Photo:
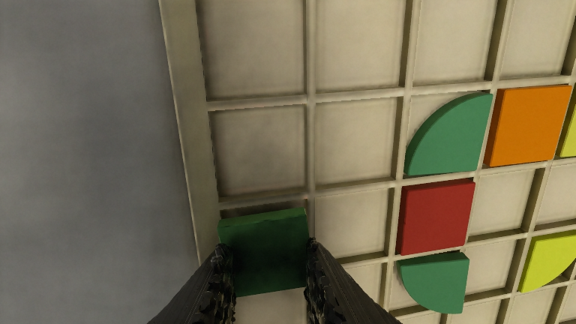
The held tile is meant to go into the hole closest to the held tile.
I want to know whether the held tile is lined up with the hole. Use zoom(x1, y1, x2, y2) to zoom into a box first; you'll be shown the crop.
zoom(180, 150, 330, 300)
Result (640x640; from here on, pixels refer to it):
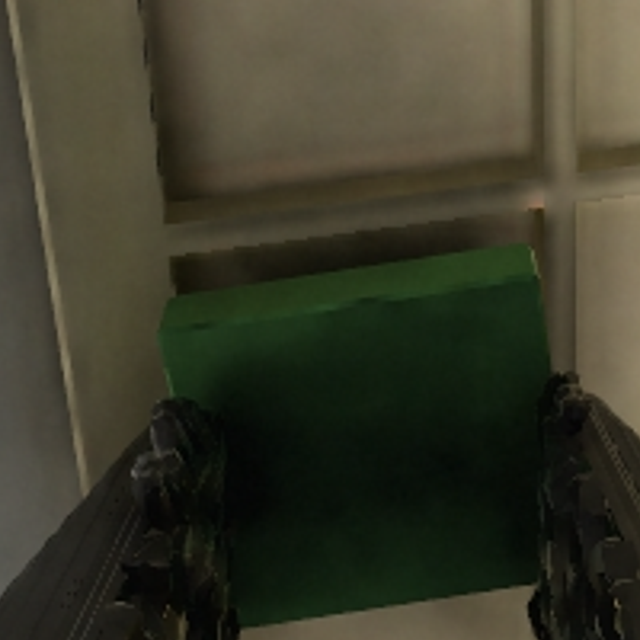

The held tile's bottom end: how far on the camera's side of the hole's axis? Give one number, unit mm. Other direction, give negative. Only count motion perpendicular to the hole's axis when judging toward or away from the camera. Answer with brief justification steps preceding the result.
Leading end at (377, 421), hole at (371, 393)
Gap along the axis ≈ 3.2 mm
Pushed straight in, it lands at (372, 396)
Its miss has a component of 3.6 px farther from the camera
Scale that way ≈ 11.23 px/mm
Offset = 3.6 / 11.23 = 0.3 mm
Answer: -0.3

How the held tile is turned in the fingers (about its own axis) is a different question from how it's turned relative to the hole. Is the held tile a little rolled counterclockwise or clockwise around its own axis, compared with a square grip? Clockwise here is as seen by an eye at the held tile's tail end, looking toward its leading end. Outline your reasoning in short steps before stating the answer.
Across its leading end, its midline runs from (202, 448) to (552, 394)
Square in the fingers, that would run from (199, 427) to (553, 415)
So it's rolled about 8° counterclockwise
Answer: counterclockwise

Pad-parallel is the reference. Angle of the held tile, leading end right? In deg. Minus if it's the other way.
0

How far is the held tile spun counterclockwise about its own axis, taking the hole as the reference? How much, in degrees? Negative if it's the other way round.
6

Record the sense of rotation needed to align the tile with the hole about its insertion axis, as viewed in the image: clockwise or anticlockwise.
clockwise

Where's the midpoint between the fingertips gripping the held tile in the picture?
(382, 457)

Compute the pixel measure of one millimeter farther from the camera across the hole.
11.2

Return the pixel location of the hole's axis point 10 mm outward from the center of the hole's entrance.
(390, 476)

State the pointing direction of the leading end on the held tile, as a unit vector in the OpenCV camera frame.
[-0.06, -0.34, 0.94]

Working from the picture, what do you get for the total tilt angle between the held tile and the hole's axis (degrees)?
8
